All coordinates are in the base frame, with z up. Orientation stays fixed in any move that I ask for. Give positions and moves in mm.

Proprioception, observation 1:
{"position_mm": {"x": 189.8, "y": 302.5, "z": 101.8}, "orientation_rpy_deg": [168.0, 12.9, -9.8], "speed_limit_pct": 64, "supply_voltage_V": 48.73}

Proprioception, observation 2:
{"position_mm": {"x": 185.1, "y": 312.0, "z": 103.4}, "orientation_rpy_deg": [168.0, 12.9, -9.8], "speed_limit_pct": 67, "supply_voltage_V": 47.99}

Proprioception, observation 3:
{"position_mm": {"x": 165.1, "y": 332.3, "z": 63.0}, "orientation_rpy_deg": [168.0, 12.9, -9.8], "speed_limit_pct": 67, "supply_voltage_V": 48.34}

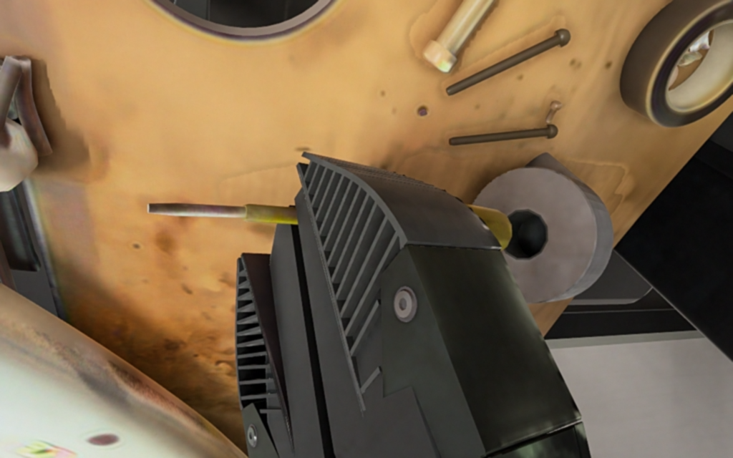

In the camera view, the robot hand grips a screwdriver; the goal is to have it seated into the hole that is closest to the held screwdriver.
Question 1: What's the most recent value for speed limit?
67%
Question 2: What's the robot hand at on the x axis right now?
165.1
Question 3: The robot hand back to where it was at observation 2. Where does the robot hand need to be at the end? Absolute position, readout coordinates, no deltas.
{"x": 185.1, "y": 312.0, "z": 103.4}
